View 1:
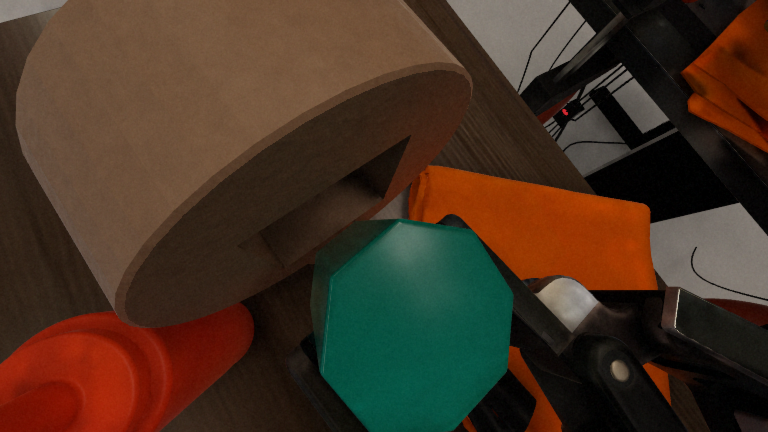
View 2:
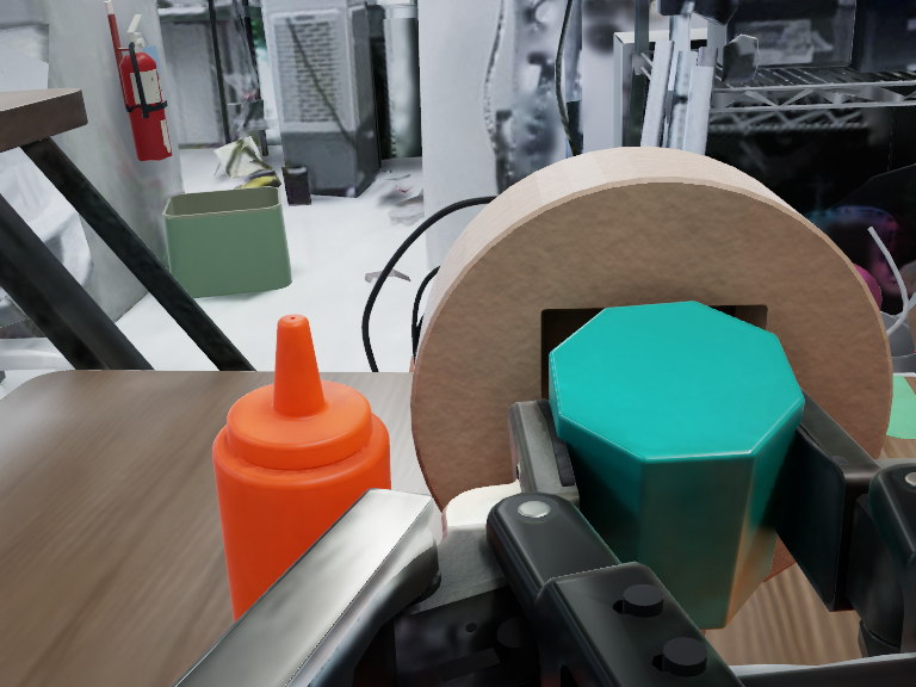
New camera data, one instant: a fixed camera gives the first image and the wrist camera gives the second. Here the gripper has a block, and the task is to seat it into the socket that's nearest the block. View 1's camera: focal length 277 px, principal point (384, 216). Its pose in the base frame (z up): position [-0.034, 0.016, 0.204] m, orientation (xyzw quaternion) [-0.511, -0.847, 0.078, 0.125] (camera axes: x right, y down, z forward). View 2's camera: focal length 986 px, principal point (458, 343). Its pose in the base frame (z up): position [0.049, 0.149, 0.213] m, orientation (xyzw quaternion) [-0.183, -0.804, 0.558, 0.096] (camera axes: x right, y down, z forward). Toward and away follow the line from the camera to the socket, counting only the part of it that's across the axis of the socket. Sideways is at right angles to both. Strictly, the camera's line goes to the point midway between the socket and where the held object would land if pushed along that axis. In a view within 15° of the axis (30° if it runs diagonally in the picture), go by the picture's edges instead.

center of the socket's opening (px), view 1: (335, 214)
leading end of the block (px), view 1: (346, 239)
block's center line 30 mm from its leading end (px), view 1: (419, 330)
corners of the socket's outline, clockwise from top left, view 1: (235, 246), (412, 133), (383, 199), (284, 268)
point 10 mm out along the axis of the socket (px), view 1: (357, 243)
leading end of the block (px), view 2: (643, 392)
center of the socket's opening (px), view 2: (649, 415)
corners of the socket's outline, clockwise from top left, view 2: (540, 309), (768, 304), (750, 513), (541, 516)
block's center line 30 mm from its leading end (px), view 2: (681, 514)
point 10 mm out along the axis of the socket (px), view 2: (657, 438)
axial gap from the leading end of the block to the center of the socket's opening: 9 mm
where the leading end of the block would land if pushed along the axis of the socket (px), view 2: (636, 373)
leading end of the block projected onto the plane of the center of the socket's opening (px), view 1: (325, 211)

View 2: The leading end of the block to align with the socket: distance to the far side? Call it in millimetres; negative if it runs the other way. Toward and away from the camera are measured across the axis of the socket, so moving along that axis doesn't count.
9

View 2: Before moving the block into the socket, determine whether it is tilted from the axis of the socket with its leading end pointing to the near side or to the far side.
near side

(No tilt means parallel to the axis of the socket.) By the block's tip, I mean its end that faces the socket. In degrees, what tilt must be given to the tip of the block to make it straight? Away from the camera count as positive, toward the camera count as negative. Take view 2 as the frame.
+17°

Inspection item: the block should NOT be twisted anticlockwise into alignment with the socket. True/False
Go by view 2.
True

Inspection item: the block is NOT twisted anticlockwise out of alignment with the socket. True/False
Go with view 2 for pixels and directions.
False

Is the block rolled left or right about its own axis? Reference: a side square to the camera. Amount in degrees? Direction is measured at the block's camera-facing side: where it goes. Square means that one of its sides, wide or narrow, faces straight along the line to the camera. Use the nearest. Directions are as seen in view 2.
right, 16°
